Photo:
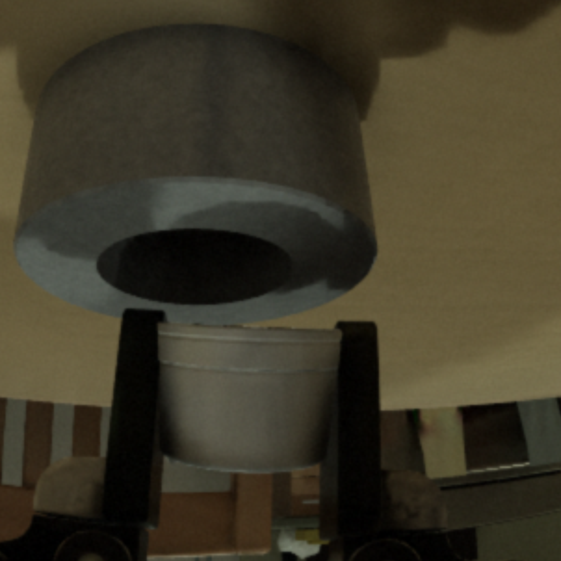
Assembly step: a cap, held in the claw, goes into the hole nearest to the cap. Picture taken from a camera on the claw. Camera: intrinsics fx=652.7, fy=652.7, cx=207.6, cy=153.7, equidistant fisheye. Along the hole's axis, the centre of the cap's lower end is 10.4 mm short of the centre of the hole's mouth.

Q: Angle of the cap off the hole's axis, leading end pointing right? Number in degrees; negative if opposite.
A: +3
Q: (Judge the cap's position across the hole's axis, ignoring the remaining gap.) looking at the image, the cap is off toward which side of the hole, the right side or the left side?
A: the right side
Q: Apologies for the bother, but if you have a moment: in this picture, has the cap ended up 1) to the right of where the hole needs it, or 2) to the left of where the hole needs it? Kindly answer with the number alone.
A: 1
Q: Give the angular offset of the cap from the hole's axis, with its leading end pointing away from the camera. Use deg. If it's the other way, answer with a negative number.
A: -18
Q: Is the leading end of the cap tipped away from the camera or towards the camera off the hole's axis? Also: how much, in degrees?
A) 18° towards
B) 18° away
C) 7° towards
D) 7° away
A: A
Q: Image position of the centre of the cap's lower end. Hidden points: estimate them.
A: [249, 326]
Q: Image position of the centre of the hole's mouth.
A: [195, 272]
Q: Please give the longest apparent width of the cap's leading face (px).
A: 187 px
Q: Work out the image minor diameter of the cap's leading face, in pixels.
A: 3 px
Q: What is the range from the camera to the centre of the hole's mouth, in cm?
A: 11.9 cm
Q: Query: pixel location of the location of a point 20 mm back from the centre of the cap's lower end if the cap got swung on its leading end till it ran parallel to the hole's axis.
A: [252, 438]
